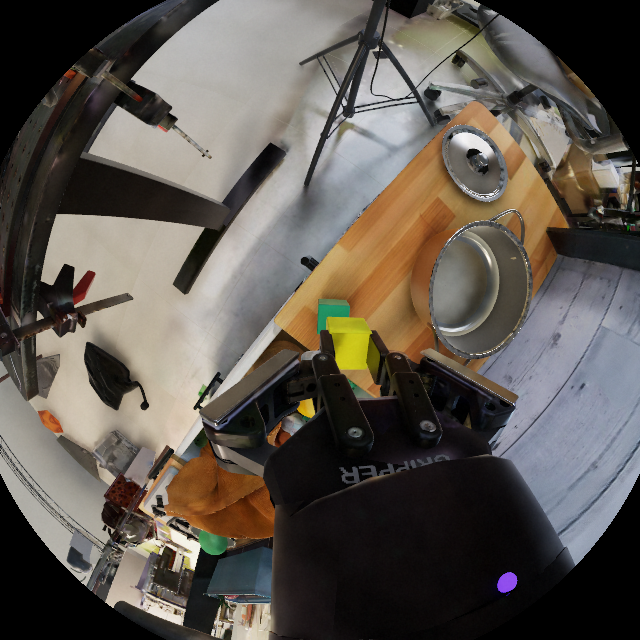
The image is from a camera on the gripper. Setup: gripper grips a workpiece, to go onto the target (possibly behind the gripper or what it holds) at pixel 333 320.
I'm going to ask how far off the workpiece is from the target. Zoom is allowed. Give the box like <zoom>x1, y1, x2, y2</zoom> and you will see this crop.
<zoom>280, 290, 380, 390</zoom>
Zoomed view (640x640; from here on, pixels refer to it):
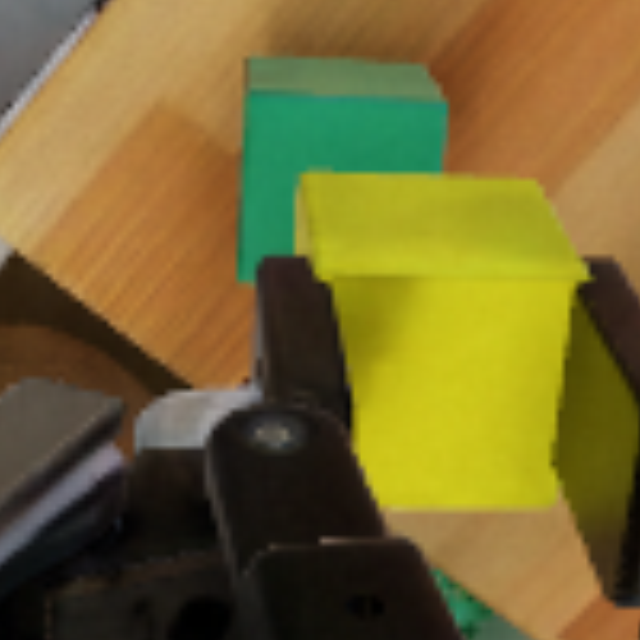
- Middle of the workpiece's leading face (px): x=409, y=283
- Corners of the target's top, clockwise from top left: x=247, y=92, x=449, y=103, x=431, y=293, x=236, y=284
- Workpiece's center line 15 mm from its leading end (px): x=425, y=337
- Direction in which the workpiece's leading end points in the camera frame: [-0.04, -0.36, 0.93]
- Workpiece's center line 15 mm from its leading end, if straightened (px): x=422, y=326
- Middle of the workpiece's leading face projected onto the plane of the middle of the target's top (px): x=383, y=201

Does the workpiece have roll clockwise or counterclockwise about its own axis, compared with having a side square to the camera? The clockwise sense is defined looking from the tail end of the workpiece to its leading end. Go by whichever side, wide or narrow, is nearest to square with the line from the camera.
Clockwise

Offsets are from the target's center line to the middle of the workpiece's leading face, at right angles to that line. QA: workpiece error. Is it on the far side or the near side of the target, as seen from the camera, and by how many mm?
Far side, 2.6 mm
